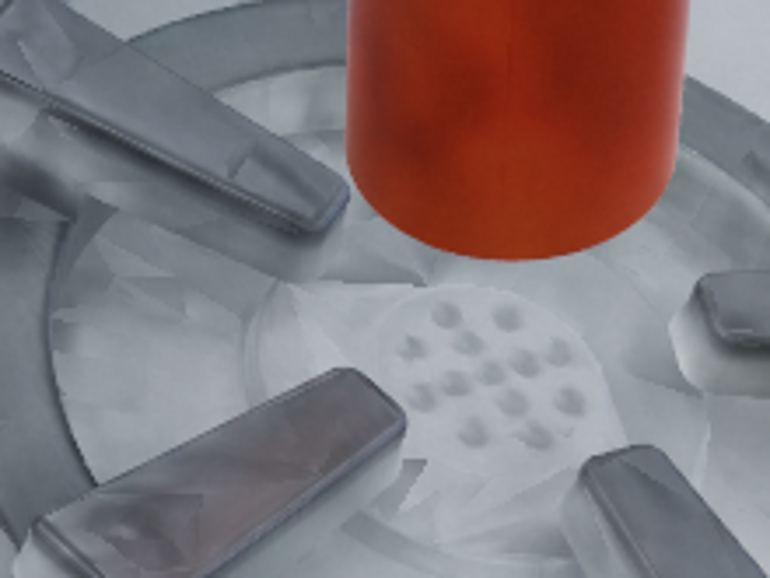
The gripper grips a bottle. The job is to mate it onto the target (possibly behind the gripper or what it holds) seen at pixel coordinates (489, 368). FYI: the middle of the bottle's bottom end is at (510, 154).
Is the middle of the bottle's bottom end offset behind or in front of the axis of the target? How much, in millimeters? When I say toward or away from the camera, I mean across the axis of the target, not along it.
In front, 8 mm

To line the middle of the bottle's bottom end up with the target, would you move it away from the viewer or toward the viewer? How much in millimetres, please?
Away, 8 mm

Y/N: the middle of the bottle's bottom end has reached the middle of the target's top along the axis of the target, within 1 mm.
No
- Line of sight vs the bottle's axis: 49°
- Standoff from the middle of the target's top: 39 mm
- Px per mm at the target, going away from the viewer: 6.0
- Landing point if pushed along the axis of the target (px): (423, 396)
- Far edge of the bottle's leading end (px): (548, 50)

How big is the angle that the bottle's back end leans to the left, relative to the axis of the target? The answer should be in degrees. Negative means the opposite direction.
14
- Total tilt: 14°
